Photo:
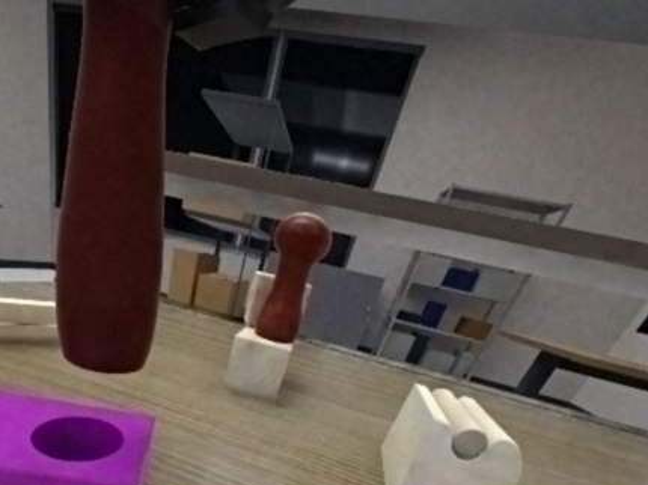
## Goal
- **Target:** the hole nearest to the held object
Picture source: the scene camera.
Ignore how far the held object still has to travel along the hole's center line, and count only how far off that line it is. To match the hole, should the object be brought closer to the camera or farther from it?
Closer

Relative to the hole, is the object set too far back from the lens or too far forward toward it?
Too far back from the lens, 1.8 mm.

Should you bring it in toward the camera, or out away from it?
In toward the camera

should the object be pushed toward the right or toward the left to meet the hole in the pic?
toward the left

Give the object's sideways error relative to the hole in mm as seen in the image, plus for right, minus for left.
+4.6 mm
